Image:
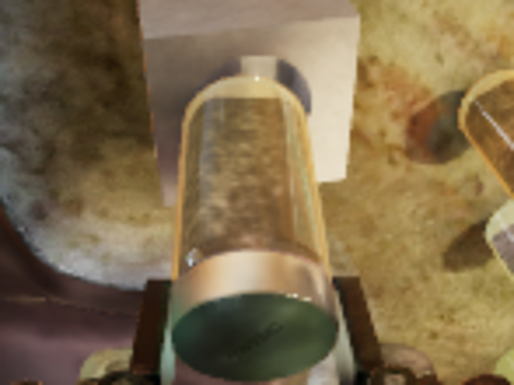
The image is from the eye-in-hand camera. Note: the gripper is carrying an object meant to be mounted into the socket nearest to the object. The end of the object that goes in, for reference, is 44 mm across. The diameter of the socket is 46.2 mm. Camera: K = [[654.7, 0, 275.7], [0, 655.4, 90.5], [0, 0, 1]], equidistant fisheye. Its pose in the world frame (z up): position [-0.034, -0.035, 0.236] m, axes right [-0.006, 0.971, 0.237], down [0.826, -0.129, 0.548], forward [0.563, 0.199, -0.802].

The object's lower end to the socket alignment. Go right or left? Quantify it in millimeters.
3.3 mm right
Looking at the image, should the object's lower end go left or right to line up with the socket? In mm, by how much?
3.3 mm right
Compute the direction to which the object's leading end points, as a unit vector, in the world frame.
[-0.01, 0.18, -0.98]
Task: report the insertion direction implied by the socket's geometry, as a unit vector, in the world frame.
[0.00, 0.00, -1.00]
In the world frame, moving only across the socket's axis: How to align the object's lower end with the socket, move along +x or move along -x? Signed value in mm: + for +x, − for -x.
-1.4
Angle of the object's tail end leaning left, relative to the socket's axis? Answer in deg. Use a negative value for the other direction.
+10
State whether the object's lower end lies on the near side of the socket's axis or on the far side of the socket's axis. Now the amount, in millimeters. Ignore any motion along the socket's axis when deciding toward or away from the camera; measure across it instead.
0.6 mm to the far side
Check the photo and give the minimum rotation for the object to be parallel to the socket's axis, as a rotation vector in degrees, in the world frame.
[-10, -1, 0]
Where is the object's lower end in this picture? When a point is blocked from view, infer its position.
(245,123)
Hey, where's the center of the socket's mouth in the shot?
(250,111)
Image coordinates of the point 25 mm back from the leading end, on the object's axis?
(246,170)
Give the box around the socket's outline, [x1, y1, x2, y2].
[187, 55, 312, 160]
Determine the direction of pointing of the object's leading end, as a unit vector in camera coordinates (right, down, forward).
[-0.06, -0.57, 0.82]
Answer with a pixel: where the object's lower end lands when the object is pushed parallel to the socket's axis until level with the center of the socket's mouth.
(242,115)
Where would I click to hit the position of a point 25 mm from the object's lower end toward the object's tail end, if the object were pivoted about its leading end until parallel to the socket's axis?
(260,167)
